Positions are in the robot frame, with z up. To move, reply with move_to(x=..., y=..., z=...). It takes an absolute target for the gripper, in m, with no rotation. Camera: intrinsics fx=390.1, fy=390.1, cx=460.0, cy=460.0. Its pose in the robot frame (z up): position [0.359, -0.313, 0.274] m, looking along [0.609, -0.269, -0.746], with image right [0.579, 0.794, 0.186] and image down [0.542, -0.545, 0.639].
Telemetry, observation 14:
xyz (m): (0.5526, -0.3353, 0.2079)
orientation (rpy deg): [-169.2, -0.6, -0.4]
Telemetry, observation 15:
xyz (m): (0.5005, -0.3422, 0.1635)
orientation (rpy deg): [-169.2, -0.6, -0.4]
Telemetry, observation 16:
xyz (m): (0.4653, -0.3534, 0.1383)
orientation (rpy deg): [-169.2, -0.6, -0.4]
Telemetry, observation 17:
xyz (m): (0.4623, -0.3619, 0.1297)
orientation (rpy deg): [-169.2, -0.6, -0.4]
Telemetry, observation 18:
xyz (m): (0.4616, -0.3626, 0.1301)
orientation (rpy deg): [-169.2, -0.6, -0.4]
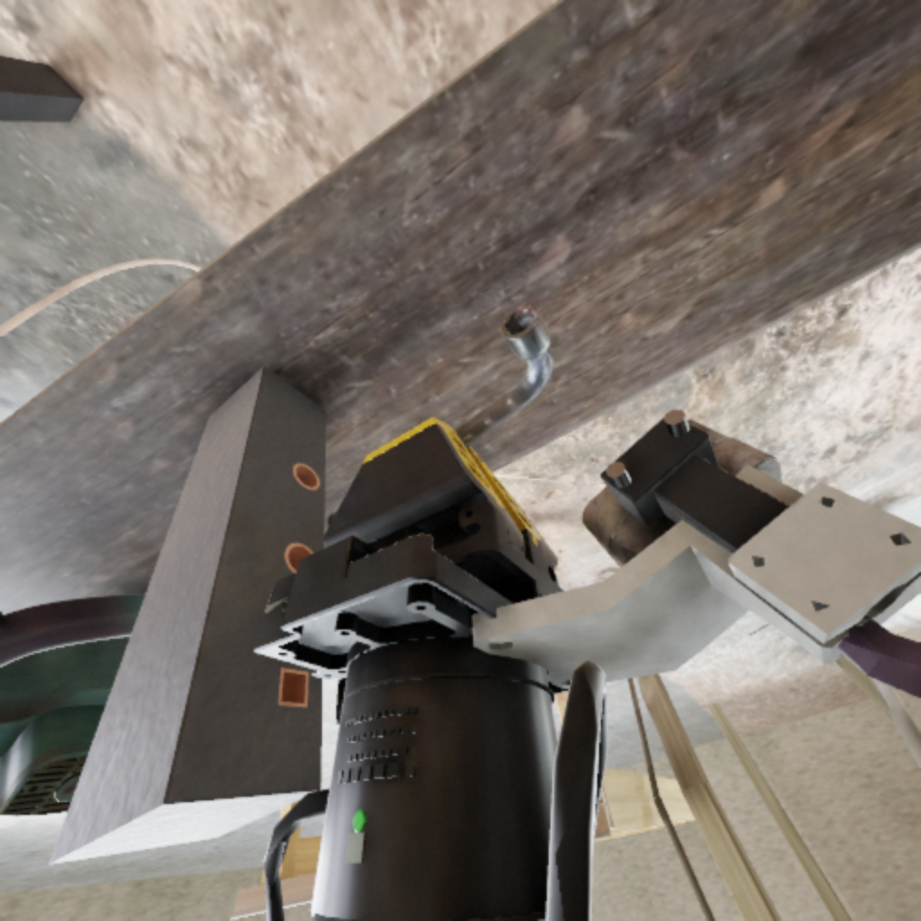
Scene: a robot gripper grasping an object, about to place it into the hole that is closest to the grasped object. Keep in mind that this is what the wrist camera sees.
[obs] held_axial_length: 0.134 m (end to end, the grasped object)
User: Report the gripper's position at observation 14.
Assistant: (0.5526, -0.3353, 0.2079)
